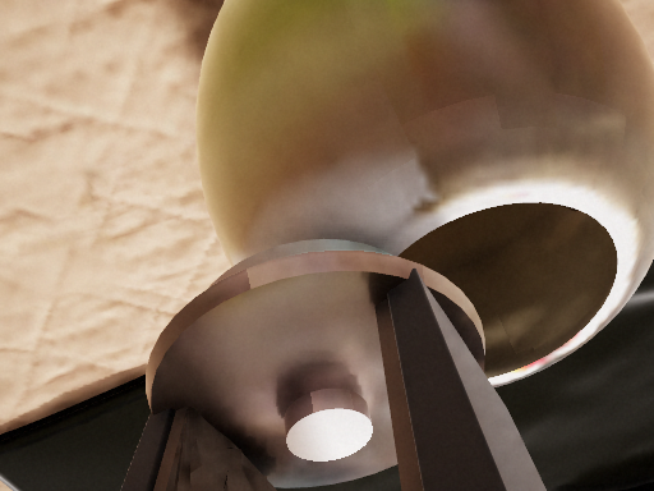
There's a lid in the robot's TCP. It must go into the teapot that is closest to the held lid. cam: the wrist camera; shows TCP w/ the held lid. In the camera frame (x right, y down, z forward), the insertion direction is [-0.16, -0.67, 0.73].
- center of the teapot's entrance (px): [489, 304]
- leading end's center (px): [312, 333]
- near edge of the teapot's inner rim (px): [474, 211]
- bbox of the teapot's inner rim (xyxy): [362, 202, 617, 383]
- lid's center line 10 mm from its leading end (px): [321, 388]
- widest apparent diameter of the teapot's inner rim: 269 px
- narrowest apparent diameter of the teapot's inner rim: 163 px
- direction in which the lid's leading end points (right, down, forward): [-0.15, -0.63, 0.76]
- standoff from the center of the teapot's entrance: 1 mm
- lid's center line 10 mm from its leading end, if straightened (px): [322, 390]
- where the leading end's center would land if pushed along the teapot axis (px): [311, 328]
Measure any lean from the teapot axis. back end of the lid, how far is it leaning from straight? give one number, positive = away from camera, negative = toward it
-3°
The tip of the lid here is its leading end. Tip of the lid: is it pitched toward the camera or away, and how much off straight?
Away, 3°
